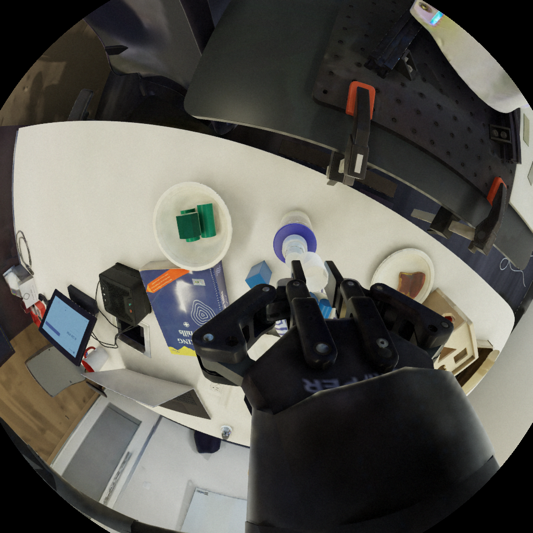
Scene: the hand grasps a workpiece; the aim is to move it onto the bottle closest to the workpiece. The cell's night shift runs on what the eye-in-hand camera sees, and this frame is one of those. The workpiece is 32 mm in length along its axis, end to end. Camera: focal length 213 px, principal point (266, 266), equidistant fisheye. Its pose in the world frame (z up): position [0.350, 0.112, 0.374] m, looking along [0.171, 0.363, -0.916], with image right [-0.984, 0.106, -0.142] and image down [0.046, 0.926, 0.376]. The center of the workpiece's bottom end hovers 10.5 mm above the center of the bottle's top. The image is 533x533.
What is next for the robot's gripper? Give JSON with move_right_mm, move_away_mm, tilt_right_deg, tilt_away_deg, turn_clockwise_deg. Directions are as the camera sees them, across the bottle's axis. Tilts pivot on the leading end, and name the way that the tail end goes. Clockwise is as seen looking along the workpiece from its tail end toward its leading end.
{"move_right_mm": -12.7, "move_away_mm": -0.2, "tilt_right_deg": -7, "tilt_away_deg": 2, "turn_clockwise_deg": 0}
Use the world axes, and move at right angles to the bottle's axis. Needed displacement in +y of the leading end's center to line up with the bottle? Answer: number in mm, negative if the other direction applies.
-0.5
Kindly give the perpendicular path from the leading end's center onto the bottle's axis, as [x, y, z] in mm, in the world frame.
[12.7, -0.5, 0.0]
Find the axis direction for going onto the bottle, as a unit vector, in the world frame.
[0.00, 0.00, -1.00]
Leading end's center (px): (308, 265)
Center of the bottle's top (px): (294, 261)
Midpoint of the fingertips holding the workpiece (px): (311, 270)
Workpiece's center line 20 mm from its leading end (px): (312, 273)
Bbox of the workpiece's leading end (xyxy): [294, 251, 322, 277]
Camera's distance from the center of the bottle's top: 19.7 cm
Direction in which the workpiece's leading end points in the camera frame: [0.03, -0.34, 0.94]
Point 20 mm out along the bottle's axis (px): (293, 269)
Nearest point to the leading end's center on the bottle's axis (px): (294, 265)
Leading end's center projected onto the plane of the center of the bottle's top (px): (308, 260)
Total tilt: 7°
